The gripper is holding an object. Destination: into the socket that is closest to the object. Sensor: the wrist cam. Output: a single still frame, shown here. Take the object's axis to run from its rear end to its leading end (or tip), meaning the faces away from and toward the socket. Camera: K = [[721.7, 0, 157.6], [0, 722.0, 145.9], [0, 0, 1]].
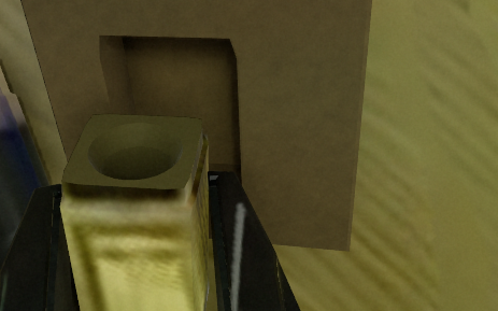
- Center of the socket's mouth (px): (176, 130)
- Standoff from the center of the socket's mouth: 8.7 mm
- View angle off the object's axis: 42°
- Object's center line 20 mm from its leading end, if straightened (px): (129, 286)
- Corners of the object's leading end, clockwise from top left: (88, 111), (208, 116), (212, 277), (111, 269)
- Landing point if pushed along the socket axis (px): (164, 168)
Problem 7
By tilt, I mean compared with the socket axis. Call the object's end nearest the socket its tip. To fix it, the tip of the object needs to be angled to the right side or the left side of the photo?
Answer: It needs to be angled to the right side.
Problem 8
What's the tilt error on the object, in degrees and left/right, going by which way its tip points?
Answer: 2° left
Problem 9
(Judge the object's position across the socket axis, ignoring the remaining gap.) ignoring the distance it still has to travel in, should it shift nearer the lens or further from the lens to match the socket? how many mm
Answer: nearer the lens, 11.1 mm
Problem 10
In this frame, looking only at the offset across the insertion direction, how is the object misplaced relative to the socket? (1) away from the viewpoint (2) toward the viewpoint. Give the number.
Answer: 1
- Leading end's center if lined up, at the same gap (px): (166, 162)
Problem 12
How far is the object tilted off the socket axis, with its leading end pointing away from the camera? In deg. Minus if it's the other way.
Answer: 8
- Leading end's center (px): (154, 200)
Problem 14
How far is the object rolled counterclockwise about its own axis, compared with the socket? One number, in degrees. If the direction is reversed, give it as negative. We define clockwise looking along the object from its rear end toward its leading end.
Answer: -2
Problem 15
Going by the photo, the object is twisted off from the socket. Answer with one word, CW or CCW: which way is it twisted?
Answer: CW
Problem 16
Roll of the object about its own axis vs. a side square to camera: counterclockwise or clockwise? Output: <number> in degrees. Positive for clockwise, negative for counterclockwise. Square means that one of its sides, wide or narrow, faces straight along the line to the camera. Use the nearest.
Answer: -14
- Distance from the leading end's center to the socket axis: 11.1 mm
